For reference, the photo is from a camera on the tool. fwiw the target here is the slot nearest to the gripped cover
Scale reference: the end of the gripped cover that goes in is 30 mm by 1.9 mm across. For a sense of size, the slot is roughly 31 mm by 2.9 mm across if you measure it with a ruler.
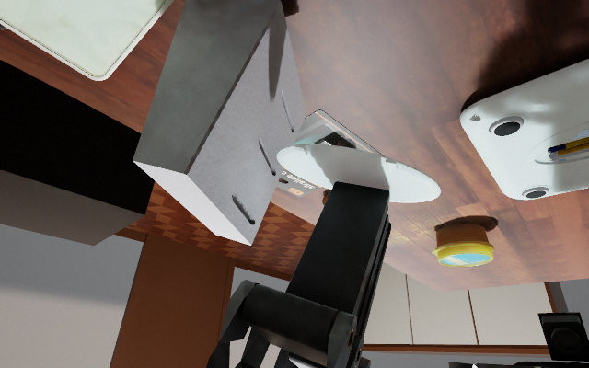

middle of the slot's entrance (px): (267, 159)
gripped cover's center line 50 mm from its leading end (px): (389, 182)
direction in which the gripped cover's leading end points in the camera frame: [-0.89, -0.20, 0.41]
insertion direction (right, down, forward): [-0.92, -0.22, 0.31]
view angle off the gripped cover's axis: 62.1 degrees
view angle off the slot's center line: 66.4 degrees
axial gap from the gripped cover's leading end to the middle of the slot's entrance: 6.2 mm
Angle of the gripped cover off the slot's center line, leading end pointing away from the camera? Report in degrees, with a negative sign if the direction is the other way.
6.1
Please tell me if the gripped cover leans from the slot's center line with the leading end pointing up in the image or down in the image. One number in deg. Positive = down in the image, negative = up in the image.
1.0
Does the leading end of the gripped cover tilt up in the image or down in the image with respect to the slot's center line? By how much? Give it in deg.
down, 1.0 degrees
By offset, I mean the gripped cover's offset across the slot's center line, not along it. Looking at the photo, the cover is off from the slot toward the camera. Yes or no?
Yes
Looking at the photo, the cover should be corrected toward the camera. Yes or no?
No
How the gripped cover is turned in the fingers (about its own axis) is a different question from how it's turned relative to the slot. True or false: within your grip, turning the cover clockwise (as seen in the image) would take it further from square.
False
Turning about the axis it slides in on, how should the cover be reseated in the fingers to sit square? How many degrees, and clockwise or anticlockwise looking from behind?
8.6 degrees clockwise
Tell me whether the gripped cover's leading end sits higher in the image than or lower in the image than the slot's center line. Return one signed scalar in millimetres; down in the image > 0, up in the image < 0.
-0.4
